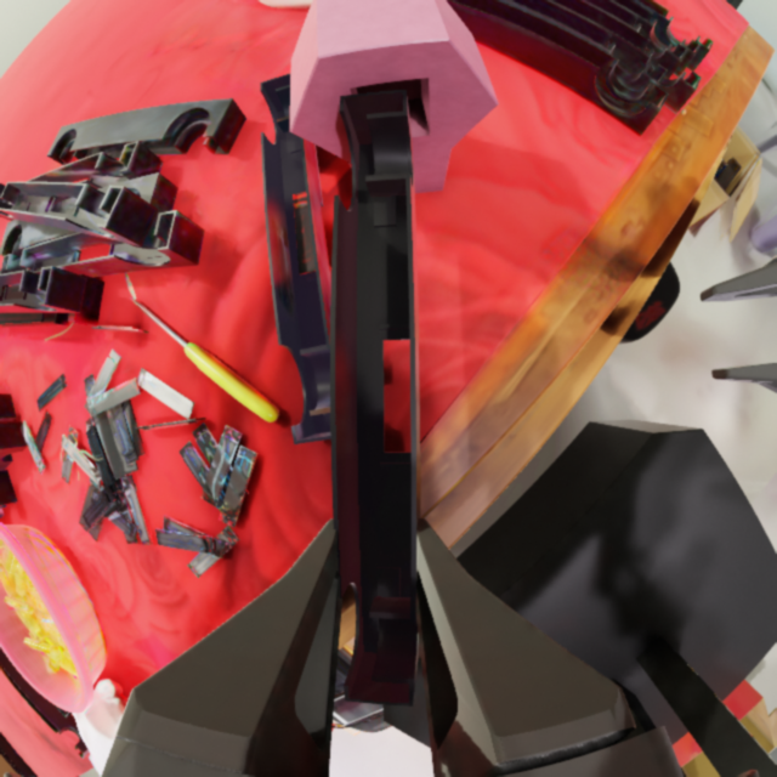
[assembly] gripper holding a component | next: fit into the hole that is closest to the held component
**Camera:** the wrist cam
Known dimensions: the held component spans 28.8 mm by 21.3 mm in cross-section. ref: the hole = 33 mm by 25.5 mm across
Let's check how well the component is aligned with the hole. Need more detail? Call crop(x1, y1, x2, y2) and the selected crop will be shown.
crop(130, 0, 580, 450)
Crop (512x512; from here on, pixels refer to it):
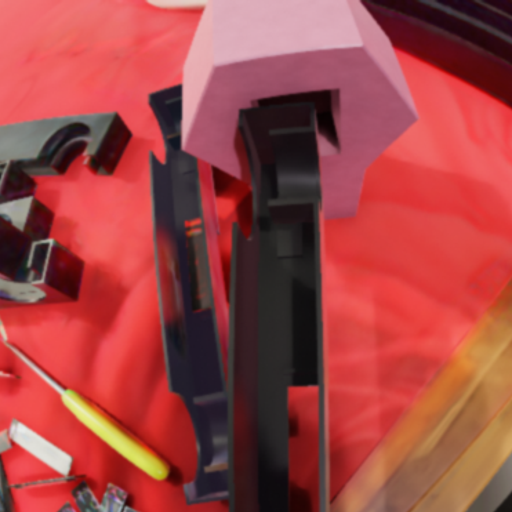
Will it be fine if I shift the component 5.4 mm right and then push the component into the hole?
Not yet. Tilt the component's tail end 6° right, pivoting on its leading end. Then make that move, and push it straight in.
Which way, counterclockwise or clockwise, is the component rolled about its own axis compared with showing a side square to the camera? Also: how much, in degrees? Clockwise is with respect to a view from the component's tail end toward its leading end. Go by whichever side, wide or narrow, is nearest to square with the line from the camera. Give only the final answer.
8° counterclockwise
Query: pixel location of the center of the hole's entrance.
(300, 128)
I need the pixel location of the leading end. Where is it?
(283, 135)
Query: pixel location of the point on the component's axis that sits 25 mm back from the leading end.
(283, 197)
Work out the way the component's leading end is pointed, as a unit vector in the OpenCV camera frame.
[-0.01, -1.00, 0.03]
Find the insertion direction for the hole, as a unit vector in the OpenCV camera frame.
[-0.11, -0.99, 0.02]
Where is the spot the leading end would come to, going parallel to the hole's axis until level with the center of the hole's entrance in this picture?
(282, 129)
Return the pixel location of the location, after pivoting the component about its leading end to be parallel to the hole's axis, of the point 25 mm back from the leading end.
(292, 197)
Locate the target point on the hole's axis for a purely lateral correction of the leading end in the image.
(301, 134)
